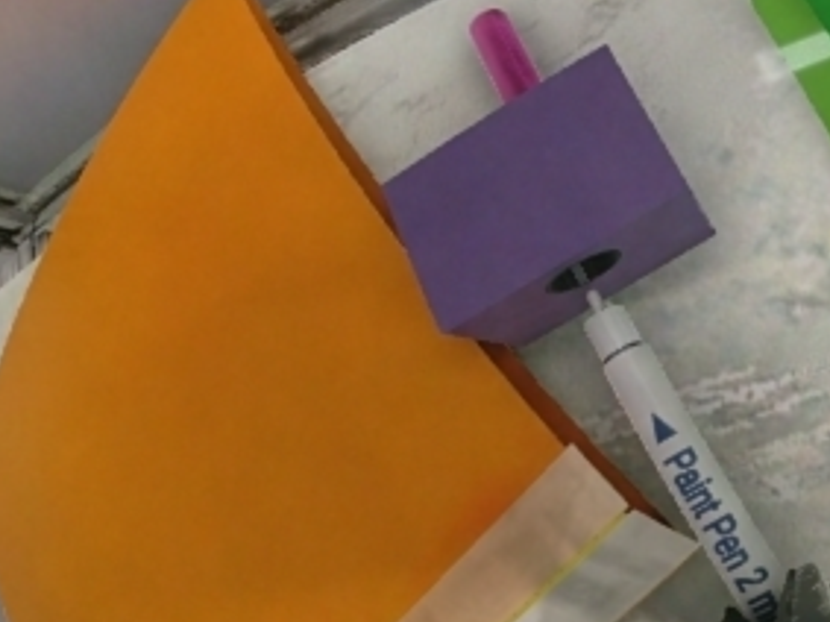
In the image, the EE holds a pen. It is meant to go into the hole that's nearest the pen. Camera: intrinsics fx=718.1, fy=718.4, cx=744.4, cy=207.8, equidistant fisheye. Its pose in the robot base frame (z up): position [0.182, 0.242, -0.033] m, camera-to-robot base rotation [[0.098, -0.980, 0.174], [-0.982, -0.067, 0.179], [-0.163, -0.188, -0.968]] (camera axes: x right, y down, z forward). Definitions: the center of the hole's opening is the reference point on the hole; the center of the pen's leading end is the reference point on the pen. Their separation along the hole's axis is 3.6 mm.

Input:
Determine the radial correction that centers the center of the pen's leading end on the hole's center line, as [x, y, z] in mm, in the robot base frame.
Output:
[0.3, -0.4, -0.3]
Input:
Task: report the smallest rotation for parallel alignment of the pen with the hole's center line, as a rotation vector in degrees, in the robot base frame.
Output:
[3, -4, -2]
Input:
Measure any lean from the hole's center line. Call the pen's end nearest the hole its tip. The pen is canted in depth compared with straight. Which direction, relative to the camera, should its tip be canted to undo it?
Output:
Toward the camera
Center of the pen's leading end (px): (590, 290)
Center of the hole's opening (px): (583, 272)
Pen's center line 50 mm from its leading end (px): (730, 538)
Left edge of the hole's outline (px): (550, 289)
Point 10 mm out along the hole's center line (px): (608, 320)
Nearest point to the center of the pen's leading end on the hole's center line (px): (592, 289)
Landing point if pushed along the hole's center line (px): (581, 273)
